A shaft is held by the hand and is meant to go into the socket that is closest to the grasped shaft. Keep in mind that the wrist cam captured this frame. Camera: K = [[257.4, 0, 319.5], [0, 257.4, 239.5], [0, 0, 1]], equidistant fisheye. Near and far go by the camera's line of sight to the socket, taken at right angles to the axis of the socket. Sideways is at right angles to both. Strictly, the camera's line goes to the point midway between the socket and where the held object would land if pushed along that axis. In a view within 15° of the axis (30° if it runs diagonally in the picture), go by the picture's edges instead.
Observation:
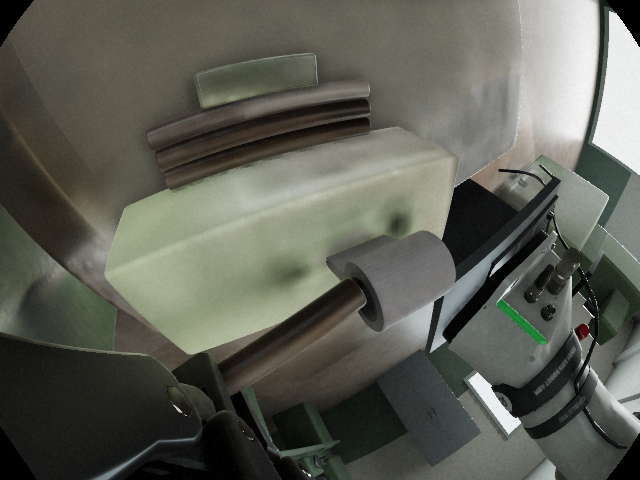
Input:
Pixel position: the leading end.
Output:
(356, 290)
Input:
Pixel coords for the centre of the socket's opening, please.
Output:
(362, 297)
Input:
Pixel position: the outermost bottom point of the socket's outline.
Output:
(371, 318)
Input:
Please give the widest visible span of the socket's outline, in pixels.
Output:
45
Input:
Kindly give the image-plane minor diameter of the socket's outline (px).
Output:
15
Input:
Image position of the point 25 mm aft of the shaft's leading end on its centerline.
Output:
(299, 331)
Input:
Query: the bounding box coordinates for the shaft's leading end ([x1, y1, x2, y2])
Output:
[346, 276, 367, 303]
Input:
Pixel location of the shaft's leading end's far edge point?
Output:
(352, 292)
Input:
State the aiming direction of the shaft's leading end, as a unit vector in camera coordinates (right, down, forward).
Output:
[0.80, -0.51, 0.30]
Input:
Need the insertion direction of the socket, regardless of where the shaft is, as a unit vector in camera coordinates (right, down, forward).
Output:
[0.91, -0.34, 0.26]
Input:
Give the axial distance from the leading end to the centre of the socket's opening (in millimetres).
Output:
3.2
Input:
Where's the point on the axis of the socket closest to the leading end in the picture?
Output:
(355, 301)
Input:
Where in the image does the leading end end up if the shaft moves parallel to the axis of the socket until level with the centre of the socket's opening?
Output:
(364, 286)
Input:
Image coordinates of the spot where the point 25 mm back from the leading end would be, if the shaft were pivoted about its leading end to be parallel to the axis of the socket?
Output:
(292, 318)
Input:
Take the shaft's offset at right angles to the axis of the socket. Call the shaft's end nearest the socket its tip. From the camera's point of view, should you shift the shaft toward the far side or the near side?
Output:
The far side
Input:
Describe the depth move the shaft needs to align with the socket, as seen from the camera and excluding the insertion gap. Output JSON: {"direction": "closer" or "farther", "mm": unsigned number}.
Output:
{"direction": "farther", "mm": 7.2}
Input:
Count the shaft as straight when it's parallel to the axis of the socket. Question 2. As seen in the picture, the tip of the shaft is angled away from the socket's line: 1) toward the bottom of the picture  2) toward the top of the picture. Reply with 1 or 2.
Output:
2
